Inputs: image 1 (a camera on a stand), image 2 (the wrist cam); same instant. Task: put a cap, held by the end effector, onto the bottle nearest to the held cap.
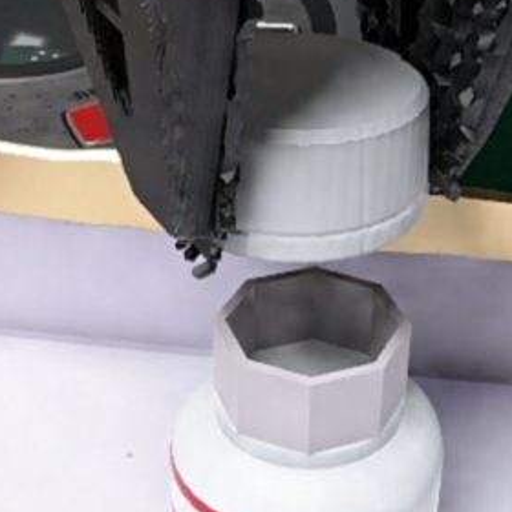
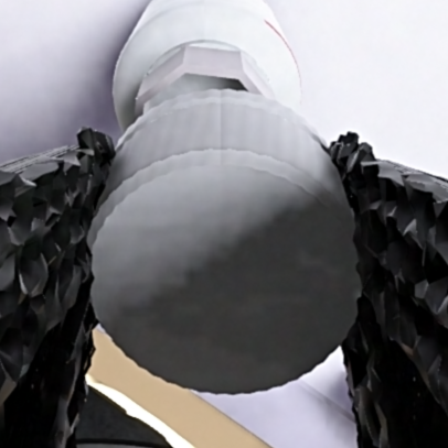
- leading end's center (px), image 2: (222, 197)
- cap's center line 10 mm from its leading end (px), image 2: (222, 250)
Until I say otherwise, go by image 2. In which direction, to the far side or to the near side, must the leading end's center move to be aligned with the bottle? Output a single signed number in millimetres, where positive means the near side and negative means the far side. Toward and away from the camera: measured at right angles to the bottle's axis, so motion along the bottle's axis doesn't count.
-0.2
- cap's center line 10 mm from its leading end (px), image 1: (298, 121)
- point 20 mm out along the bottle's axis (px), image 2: (202, 202)
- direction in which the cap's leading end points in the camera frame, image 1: [-0.07, 0.85, 0.52]
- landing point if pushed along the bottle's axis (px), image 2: (220, 135)
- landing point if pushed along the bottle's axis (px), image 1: (295, 328)
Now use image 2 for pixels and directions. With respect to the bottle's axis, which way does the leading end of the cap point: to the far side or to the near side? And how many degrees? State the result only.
5 degrees to the near side
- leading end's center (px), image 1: (299, 199)
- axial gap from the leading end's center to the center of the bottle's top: 18.9 mm
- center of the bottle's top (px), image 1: (312, 322)
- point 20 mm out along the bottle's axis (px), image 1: (317, 186)
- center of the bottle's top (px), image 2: (204, 136)
